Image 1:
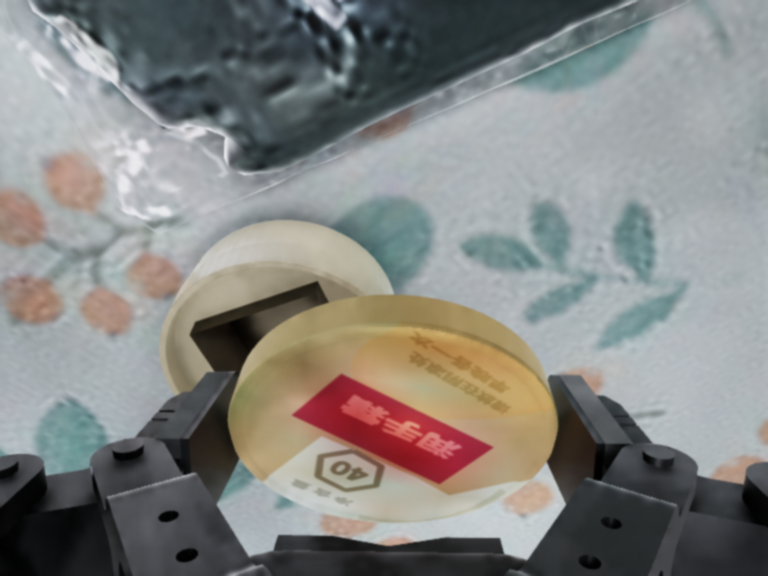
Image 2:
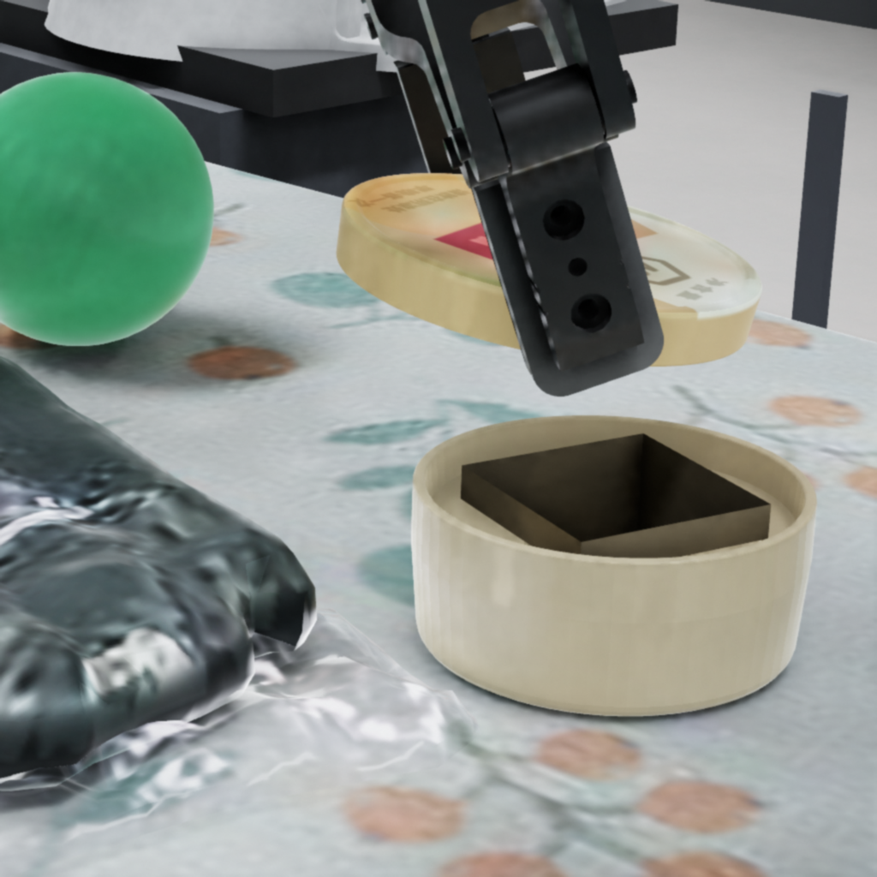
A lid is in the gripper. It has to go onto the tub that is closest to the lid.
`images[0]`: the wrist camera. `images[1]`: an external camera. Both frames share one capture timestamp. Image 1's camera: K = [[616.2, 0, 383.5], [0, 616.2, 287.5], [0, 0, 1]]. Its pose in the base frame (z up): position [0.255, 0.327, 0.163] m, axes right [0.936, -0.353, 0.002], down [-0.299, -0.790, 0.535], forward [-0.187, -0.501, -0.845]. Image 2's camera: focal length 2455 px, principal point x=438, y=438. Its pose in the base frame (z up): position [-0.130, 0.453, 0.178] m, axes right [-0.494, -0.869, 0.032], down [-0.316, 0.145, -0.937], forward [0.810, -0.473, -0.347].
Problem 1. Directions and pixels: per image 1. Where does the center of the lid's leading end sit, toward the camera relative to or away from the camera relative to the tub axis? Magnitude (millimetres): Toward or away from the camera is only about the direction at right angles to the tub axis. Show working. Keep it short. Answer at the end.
Image 1: leading end at x=392, y=407, tub at x=281, y=366
Image 2: leading end at x=542, y=290, tub at x=614, y=482
Let g be the gap along the axis, d the offset away from image 1's camera, and s the offset to the right in image 1
s ≈ 29.6 mm
In image 1 it looks 4.7 mm out along the axis: 0.65 g + 0.75 d - 0.1 s = 4.7
In image 2 it looks 33.0 mm out along the axis: 0.93 g + 0.04 d + 0.36 s = 33.0
Solving: g = 24.5 mm, d = -11.0 mm
Answer: 11.0 mm toward
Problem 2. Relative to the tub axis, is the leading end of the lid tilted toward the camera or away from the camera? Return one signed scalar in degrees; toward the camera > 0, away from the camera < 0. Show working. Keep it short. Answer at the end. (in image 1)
If it were straight, the lid would be seen about 43° from end-on
It's seen about 52° from end-on
Its rear end leans 52 - 43 = 9° away from the camera, so its leading end points toward the camera
Answer: +9
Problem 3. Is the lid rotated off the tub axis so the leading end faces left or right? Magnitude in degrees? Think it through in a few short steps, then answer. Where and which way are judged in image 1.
Leading end at x=392, y=407
10 mm back along its center line: x=392, y=442
If it were straight, that would be at x=393, y=438
The difference has a component of 0.2 px left
At about 4.37 px/mm, that's 0.2 / 4.37 = 0.0 mm
Its rear end leans asin(0.0 / 10) = 0° that way
Answer: 0°
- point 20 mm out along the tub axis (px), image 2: x=621, y=370
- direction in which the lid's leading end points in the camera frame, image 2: [-0.19, 0.92, 0.34]
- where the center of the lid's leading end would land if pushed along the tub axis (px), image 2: x=535, y=421
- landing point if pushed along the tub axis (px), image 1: x=391, y=345
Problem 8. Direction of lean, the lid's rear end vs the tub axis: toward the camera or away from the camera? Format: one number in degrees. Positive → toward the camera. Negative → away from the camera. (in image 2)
-1
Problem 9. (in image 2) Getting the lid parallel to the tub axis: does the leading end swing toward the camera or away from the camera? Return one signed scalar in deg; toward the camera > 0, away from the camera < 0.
-1
